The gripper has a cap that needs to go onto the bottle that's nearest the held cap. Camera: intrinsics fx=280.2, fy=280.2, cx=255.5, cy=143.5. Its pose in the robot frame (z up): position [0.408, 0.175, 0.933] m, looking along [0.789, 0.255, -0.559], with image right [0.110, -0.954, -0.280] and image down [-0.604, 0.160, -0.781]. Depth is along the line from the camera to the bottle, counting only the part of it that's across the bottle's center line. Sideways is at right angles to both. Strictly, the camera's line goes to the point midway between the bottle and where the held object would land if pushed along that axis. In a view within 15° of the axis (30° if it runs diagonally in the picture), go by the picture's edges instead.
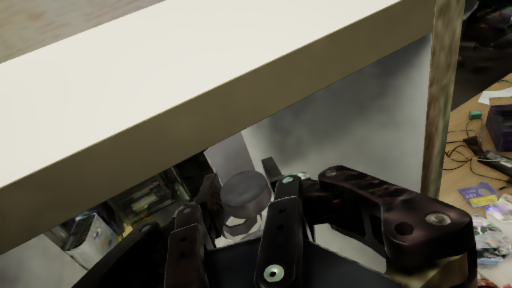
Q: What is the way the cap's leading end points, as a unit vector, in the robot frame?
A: [0.00, -0.01, -1.00]
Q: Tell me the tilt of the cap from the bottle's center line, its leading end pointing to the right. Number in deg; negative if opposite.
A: 1
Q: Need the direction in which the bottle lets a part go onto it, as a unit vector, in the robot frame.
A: [0.00, 0.00, -1.00]
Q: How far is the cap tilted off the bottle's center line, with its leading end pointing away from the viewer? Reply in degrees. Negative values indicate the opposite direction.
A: 0
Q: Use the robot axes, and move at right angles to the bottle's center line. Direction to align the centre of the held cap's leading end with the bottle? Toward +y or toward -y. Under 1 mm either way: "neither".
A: +y
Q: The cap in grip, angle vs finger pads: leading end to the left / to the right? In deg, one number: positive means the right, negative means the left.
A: 2
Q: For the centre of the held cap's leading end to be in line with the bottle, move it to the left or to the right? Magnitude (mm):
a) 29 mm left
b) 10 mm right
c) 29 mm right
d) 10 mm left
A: d
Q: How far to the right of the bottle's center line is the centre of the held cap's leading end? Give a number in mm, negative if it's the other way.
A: 10
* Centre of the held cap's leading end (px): (248, 199)
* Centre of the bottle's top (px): (235, 212)
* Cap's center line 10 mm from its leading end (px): (243, 188)
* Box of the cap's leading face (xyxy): [226, 182, 271, 219]
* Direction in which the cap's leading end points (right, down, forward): [0.29, 0.78, 0.56]
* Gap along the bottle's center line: 3 mm
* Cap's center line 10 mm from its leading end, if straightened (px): (243, 188)
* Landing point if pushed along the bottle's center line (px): (250, 203)
